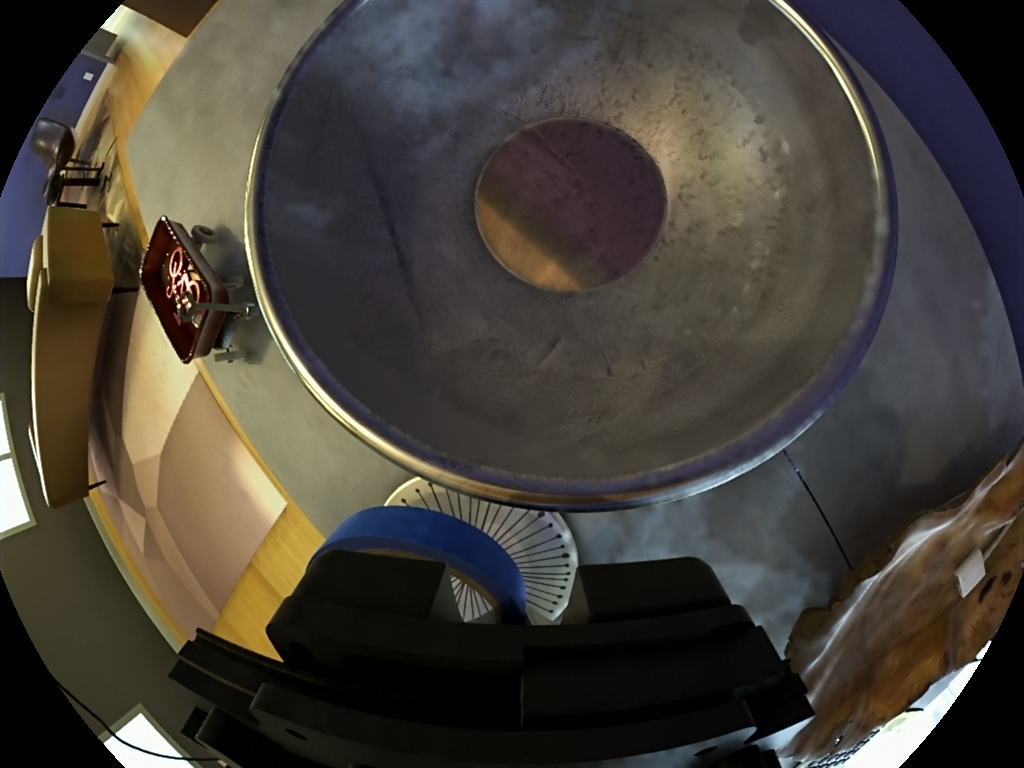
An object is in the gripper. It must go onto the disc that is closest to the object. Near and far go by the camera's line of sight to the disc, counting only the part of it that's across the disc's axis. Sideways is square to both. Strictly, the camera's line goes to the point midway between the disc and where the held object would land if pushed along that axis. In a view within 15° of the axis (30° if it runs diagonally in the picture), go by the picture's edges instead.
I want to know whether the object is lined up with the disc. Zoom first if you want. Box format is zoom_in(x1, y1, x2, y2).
zoom_in(220, 328, 660, 768)
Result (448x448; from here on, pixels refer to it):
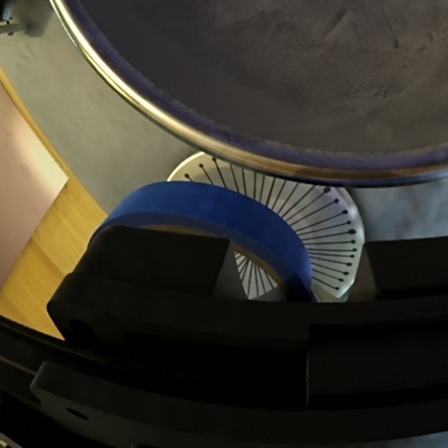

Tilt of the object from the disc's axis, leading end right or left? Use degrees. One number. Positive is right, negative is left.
-9

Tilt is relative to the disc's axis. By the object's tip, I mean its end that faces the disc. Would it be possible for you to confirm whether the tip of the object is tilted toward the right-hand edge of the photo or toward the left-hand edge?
It is tilted toward the left-hand edge.

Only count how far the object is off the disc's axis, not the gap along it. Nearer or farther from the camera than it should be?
farther

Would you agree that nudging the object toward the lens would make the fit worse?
No

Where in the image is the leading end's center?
(203, 272)

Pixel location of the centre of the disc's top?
(253, 243)

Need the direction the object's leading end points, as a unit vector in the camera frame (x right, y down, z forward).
[0.02, -0.15, 0.99]

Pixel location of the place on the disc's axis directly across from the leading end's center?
(237, 275)

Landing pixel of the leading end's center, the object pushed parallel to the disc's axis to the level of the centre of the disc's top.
(223, 243)
